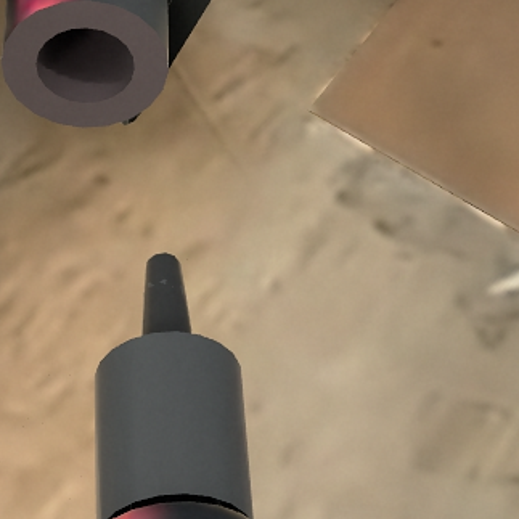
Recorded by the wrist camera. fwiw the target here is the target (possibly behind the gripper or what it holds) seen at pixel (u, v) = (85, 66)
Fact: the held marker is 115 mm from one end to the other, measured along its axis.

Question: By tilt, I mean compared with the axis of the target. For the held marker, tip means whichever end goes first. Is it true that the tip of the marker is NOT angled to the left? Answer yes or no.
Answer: no
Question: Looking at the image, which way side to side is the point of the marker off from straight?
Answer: Left
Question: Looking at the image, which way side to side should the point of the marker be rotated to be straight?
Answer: Right
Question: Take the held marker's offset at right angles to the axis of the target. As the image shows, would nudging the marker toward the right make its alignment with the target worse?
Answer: Yes
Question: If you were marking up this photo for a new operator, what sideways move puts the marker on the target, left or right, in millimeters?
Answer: Left, 7.0 mm
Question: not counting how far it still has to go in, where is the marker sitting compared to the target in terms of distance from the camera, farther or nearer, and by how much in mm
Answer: farther, 1.5 mm
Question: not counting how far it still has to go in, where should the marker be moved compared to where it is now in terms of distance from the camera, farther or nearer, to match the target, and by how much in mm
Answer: nearer, 1.5 mm
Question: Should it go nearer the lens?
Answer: Yes
